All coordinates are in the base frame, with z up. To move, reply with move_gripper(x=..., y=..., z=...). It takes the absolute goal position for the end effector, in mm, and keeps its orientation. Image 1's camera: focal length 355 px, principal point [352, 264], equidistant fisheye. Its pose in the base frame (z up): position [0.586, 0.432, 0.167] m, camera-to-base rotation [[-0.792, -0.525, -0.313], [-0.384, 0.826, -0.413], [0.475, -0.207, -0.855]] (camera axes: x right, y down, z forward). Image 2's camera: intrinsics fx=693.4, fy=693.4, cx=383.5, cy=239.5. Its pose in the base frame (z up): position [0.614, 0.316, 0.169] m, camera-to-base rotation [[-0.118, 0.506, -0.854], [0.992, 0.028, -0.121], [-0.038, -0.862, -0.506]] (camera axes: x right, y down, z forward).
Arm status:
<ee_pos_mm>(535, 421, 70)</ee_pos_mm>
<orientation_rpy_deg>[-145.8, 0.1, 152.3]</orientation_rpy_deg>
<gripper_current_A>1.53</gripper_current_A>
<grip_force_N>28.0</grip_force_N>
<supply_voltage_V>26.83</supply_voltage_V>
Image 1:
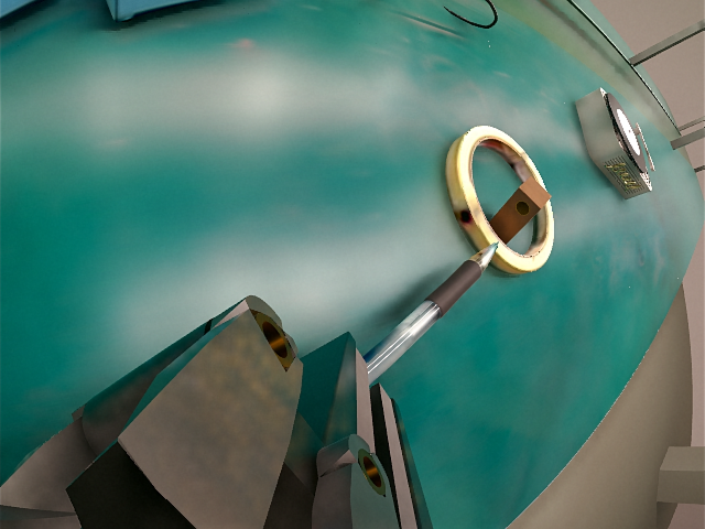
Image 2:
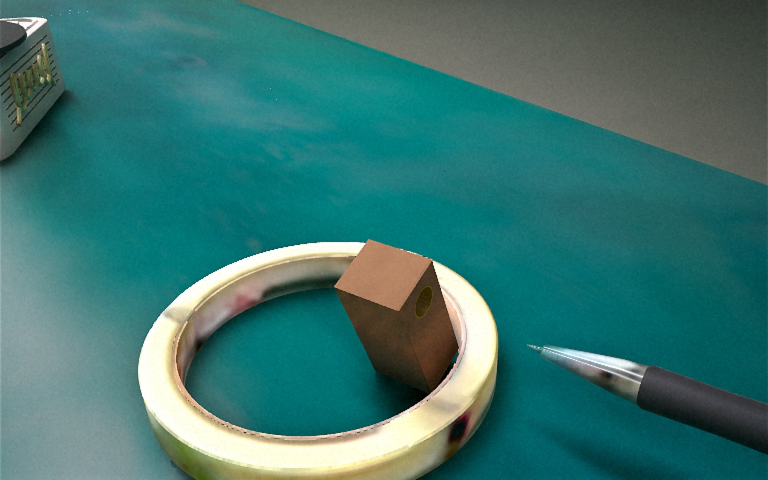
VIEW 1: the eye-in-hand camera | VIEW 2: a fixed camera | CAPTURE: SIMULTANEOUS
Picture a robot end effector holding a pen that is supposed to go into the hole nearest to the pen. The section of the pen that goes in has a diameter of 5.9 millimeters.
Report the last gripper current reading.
1.53 A
